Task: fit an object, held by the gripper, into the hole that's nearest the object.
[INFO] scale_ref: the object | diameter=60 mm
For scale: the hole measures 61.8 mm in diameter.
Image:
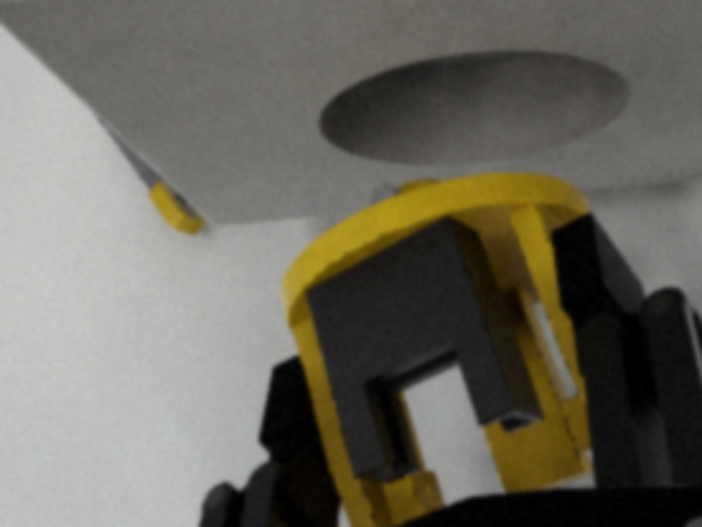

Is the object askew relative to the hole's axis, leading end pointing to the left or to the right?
left
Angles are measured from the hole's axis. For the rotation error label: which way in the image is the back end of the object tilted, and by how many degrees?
Right, 13°
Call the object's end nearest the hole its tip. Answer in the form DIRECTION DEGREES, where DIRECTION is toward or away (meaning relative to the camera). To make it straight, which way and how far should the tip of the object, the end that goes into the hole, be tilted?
toward 10
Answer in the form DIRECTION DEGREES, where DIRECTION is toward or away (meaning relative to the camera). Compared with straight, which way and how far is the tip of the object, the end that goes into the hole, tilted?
away 10
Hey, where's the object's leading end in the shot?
x=413, y=195
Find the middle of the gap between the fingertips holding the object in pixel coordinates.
x=447, y=334
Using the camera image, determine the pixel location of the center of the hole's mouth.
x=471, y=115
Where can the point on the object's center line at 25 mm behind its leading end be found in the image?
x=451, y=309
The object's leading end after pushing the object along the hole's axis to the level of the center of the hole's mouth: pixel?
x=407, y=115
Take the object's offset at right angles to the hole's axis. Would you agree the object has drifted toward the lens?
Yes
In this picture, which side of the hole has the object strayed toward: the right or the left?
It has strayed toward the left.
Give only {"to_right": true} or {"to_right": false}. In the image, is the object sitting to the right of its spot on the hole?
{"to_right": false}
